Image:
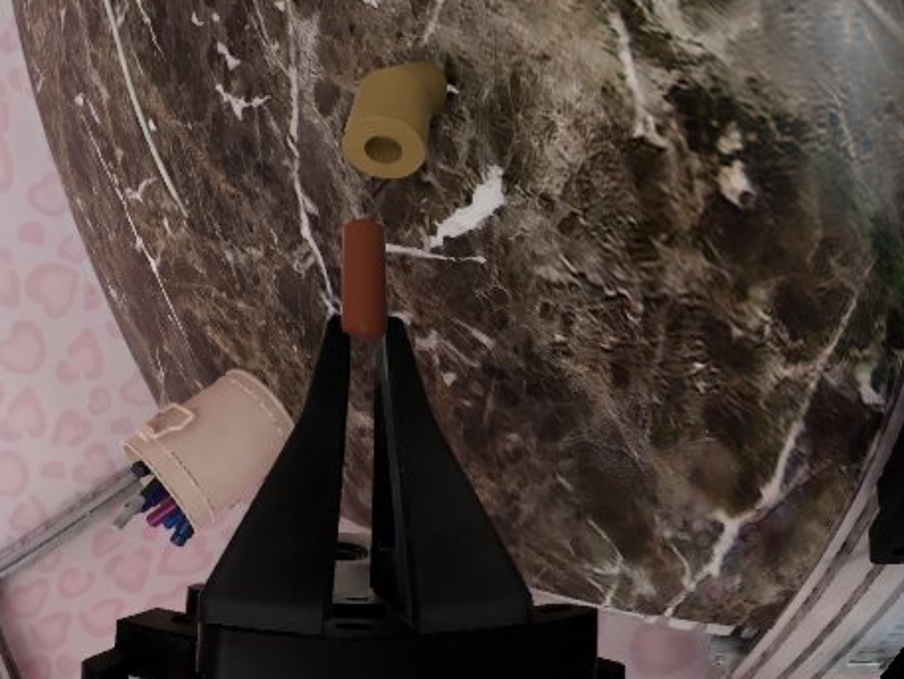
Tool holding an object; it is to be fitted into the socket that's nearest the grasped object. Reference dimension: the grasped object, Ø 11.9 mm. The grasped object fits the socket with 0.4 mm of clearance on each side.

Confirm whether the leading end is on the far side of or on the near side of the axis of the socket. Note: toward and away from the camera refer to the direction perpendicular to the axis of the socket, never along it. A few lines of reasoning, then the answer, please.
Leading end at (363, 227), socket at (383, 150)
Gap along the axis ≈ 35.2 mm
Pushed straight in, it lands at (383, 141)
Its miss has a component of 8.7 px to the near side
Scale that way ≈ 2.15 px/mm
Offset = 8.7 / 2.15 = 4.0 mm
=> Near side
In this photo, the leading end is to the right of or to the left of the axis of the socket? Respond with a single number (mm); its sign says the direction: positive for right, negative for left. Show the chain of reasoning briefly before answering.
Leading end at (363, 227), socket at (383, 150)
Gap along the axis ≈ 35.2 mm
Pushed straight in, it lands at (383, 141)
Its miss has a component of 2.0 px left
Scale that way ≈ 3.04 px/mm
Offset = 2.0 / 3.04 = 0.7 mm
=> -0.7
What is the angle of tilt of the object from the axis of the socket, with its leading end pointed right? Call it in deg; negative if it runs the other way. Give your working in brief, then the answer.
Leading end at (363, 227)
30 mm back along its center line: (364, 329)
If it were straight, that would be at (341, 322)
The difference has a component of 24.8 px right
At about 3.97 px/mm, that's 24.8 / 3.97 = 6.2 mm
Its tail end leans asin(6.2 / 30) = 12° that way, so its leading end points left
=> -12
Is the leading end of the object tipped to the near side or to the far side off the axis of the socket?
Near side
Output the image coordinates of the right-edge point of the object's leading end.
(384, 227)
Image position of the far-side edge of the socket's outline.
(380, 163)
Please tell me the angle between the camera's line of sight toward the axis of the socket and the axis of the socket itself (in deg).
45 degrees
